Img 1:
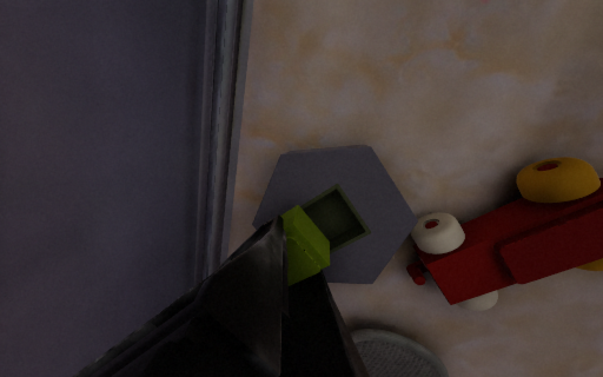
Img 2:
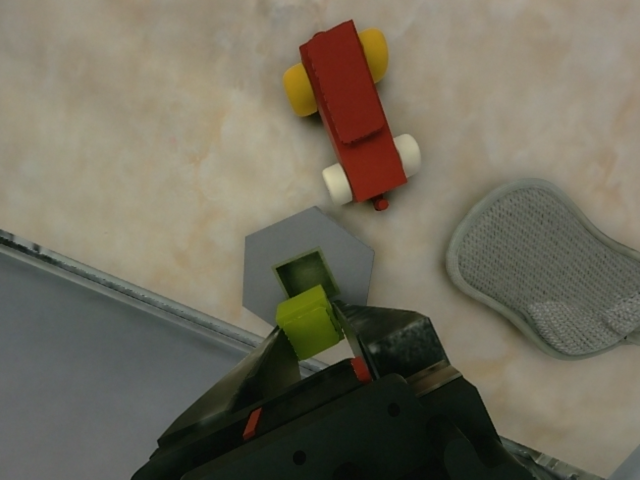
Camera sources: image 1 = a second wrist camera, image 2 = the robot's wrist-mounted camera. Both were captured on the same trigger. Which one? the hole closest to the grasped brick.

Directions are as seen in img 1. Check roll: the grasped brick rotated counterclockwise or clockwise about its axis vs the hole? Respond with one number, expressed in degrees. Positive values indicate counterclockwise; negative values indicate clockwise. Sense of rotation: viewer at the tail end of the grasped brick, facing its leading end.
1
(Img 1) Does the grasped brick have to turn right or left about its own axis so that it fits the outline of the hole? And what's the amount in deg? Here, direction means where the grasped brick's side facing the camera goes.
Right, 1°
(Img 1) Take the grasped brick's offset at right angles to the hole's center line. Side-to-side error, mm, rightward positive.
-19.1 mm
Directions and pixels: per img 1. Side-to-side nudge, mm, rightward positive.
19.1 mm
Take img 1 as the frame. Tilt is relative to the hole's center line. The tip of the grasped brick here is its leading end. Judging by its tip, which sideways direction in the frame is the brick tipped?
Left
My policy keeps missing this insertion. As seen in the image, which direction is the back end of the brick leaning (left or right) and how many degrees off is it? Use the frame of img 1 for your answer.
Right, 5 degrees
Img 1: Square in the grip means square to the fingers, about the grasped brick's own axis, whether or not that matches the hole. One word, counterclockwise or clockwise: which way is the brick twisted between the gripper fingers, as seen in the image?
counterclockwise
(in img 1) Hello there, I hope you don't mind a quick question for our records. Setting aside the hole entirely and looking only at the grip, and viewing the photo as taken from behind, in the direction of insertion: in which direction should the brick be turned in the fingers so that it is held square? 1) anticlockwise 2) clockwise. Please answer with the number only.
2
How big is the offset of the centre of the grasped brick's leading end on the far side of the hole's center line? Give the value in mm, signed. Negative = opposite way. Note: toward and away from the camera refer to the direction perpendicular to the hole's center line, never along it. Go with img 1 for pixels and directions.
11.3
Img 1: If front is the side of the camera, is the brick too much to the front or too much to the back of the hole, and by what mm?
Too much to the back, 11.3 mm.
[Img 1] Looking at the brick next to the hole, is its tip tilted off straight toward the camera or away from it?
Its tip is tilted off toward the camera.
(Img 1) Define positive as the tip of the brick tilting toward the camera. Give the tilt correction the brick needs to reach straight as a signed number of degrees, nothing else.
-8
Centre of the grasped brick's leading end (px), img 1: (293, 235)
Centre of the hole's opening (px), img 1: (328, 223)
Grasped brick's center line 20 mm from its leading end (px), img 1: (288, 259)
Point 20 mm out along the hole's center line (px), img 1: (327, 239)
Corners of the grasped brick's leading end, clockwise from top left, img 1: (258, 228), (298, 204), (329, 241), (290, 261)
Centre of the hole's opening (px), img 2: (305, 280)
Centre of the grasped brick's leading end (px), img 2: (309, 313)
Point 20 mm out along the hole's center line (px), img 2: (302, 292)
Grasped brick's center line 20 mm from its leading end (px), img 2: (311, 330)
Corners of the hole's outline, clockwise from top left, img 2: (275, 268), (317, 250), (336, 291), (294, 308)
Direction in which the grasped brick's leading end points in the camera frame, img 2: [-0.13, -0.16, 0.98]
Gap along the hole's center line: 5.6 mm
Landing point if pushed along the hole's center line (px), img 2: (309, 309)
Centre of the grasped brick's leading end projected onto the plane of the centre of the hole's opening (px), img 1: (295, 231)
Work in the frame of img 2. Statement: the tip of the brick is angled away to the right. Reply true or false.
false
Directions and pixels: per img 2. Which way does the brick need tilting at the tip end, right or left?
Right
